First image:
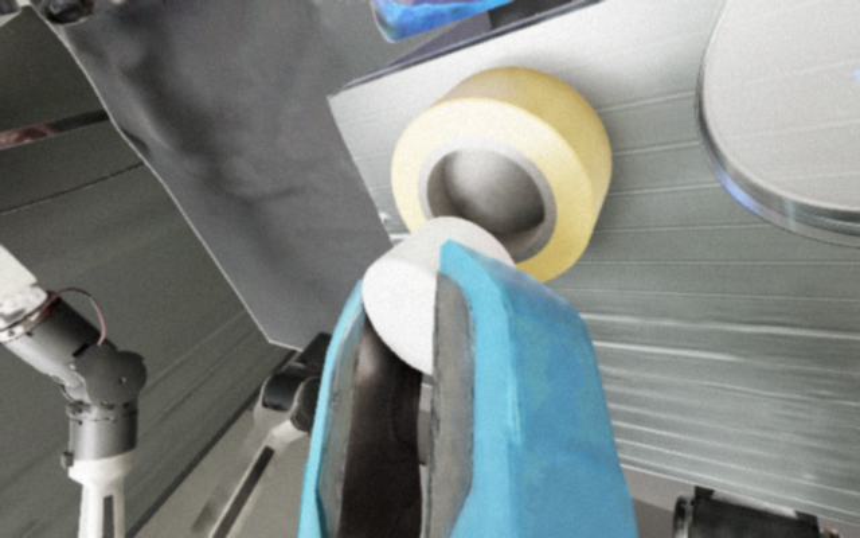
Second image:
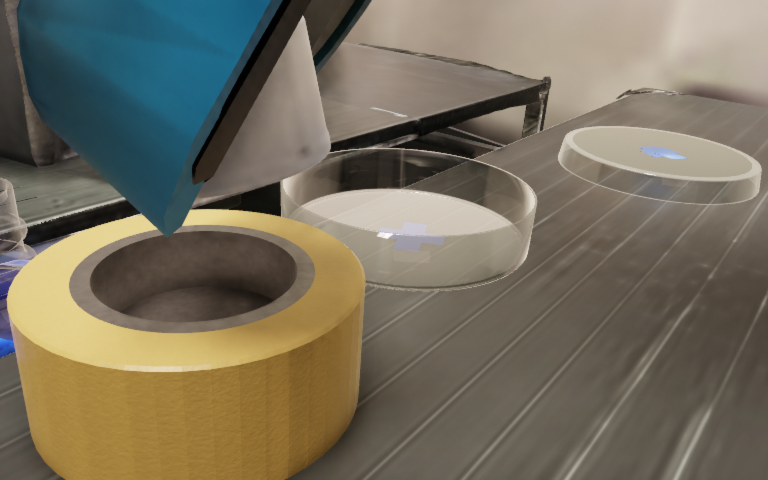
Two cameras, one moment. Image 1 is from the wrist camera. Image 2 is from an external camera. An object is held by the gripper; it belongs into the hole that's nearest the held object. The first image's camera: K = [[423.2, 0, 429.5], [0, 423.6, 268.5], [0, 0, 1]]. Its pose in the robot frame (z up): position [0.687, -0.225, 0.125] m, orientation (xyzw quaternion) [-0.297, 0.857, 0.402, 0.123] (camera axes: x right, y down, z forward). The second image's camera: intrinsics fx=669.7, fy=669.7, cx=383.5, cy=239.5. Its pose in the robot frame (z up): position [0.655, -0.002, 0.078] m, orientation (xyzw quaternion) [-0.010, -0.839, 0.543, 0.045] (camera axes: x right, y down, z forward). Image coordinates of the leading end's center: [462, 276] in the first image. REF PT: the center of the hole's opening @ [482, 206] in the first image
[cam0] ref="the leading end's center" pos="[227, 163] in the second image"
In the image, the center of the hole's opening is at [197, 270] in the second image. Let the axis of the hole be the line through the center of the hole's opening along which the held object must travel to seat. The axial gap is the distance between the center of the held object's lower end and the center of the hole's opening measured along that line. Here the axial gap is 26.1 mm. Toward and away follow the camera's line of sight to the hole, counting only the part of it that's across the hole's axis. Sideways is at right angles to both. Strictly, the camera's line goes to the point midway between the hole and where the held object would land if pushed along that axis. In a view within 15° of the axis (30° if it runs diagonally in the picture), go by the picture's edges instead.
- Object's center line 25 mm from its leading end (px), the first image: [413, 321]
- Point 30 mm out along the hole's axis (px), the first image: [444, 259]
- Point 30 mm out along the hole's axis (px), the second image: [190, 134]
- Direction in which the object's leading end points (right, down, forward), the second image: [0.13, 0.91, 0.40]
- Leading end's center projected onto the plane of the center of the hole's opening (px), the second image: [231, 283]
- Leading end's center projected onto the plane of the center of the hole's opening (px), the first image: [492, 229]
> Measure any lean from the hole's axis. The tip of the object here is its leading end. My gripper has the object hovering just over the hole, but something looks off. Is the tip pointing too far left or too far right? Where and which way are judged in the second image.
Too far right.
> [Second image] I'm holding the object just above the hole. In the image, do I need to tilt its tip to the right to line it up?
No
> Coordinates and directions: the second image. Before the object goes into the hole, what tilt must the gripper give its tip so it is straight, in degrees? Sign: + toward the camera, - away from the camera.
-3°
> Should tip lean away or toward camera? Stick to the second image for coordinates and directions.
away
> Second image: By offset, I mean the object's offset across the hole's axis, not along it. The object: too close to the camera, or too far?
Too close
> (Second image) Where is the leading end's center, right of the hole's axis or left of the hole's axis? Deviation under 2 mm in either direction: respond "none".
Right
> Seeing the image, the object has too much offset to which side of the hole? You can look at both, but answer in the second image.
The right
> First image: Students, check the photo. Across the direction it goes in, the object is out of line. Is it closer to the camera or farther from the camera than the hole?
Farther
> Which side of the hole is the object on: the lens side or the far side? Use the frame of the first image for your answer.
the far side
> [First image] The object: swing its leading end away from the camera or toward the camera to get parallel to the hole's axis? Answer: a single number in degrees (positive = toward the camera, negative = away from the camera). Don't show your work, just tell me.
2
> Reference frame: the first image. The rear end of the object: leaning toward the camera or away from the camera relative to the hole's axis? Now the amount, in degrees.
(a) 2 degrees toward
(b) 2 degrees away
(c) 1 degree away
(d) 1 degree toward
a
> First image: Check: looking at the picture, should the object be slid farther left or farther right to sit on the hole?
Farther left
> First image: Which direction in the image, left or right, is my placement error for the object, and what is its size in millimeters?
Right, 7.3 mm
